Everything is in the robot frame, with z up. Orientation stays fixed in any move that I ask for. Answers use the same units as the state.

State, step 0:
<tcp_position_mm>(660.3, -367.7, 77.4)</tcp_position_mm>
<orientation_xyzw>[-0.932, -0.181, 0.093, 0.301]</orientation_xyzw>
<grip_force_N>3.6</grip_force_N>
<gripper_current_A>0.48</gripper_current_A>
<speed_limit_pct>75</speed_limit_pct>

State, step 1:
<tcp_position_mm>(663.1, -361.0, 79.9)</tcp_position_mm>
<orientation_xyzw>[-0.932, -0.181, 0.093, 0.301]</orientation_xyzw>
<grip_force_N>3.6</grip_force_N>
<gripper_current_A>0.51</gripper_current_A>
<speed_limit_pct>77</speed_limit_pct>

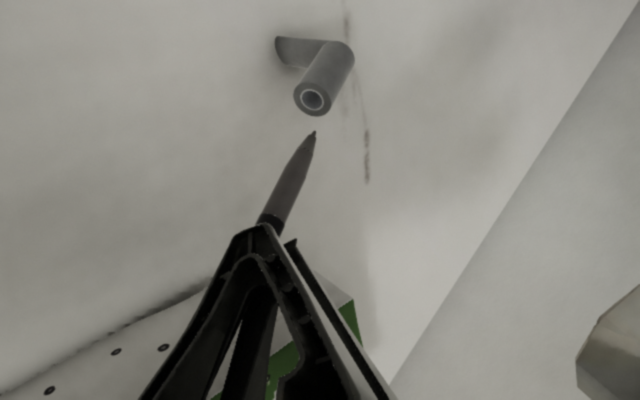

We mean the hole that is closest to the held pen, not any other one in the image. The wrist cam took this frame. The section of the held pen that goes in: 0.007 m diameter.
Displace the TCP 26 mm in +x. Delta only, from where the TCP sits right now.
(26.0, 0.0, 0.0)
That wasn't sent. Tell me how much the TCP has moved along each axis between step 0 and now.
(2.8, 6.7, 2.5)
